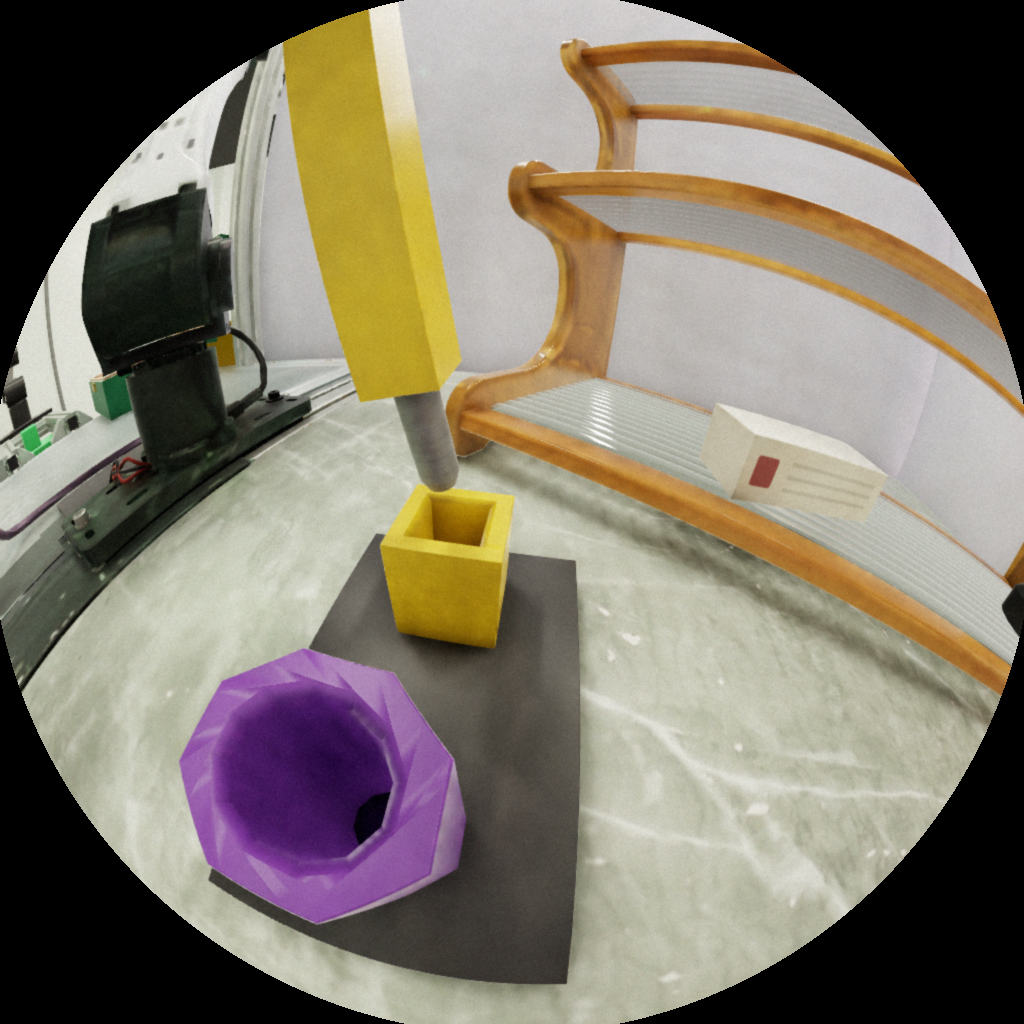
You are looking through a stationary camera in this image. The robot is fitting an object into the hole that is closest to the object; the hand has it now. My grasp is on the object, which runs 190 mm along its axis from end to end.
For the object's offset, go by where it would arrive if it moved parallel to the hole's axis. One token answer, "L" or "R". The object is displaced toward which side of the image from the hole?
L
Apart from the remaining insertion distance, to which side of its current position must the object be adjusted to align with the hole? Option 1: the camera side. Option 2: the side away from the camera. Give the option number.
2
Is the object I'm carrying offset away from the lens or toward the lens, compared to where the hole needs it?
It's offset toward the lens.
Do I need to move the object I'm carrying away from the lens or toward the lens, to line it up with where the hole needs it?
I need to move it away from the lens.
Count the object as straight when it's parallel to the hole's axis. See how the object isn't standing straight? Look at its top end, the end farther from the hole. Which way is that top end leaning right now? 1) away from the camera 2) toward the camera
2
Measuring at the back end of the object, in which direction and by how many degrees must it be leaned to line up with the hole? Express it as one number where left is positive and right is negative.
-13°
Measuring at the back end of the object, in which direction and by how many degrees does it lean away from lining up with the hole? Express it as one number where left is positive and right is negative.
+13°
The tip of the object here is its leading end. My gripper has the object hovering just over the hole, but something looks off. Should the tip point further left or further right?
Further left.
